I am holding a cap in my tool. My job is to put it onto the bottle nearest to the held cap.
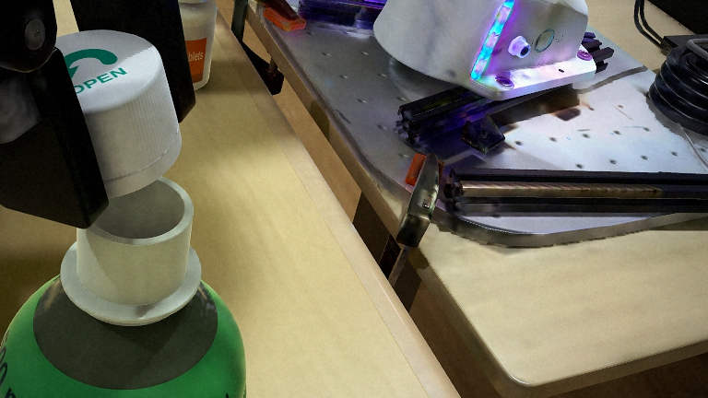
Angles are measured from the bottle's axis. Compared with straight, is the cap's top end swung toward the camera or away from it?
The top end is swung toward the camera.

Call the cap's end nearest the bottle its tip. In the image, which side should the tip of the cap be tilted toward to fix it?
Left
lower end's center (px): (108, 151)
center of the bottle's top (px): (136, 205)
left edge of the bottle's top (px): (76, 203)
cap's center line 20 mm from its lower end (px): (84, 71)
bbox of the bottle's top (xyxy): [76, 170, 193, 244]
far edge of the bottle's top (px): (137, 170)
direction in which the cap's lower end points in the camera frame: [0.01, 0.73, 0.69]
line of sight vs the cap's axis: 53°
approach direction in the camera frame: [-0.22, 0.76, 0.62]
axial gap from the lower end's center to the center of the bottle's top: 14 mm
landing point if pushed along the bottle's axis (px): (107, 202)
